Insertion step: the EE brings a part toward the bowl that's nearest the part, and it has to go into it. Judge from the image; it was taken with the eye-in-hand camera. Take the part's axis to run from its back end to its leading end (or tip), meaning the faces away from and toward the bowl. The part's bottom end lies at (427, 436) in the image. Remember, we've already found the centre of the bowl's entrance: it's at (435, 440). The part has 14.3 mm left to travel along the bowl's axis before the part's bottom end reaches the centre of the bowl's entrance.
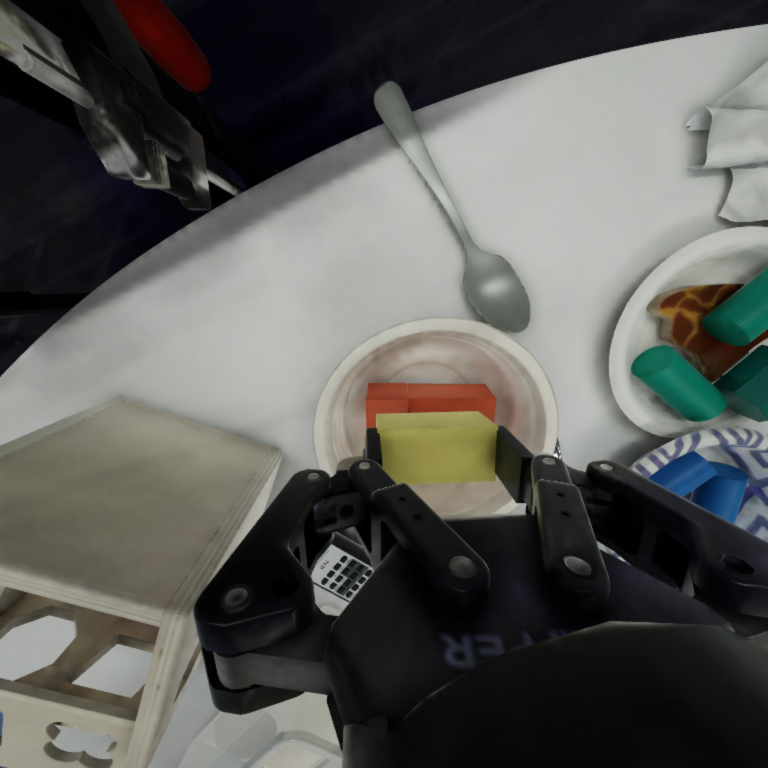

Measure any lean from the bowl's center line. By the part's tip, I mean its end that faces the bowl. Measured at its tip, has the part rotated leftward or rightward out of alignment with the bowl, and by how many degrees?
Leftward, 5°

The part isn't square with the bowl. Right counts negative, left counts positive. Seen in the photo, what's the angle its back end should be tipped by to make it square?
5°
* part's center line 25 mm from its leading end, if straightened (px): (433, 458)
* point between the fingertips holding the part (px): (432, 438)
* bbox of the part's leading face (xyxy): [375, 410, 478, 461]
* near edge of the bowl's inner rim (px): (403, 336)

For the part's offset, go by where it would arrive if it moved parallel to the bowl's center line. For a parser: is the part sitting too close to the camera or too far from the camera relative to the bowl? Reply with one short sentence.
It is too close to the camera.

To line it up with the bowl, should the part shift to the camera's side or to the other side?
the other side
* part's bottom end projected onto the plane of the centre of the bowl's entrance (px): (424, 425)

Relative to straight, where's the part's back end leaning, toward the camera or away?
It's leaning toward the camera.

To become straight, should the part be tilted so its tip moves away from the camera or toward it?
It should be tilted so its tip moves toward the camera.
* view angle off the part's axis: 22°

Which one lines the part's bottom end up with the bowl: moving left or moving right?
right

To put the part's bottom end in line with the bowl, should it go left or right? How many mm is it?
right, 3.8 mm
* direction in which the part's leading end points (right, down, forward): [-0.05, -0.18, 0.98]
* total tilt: 8°
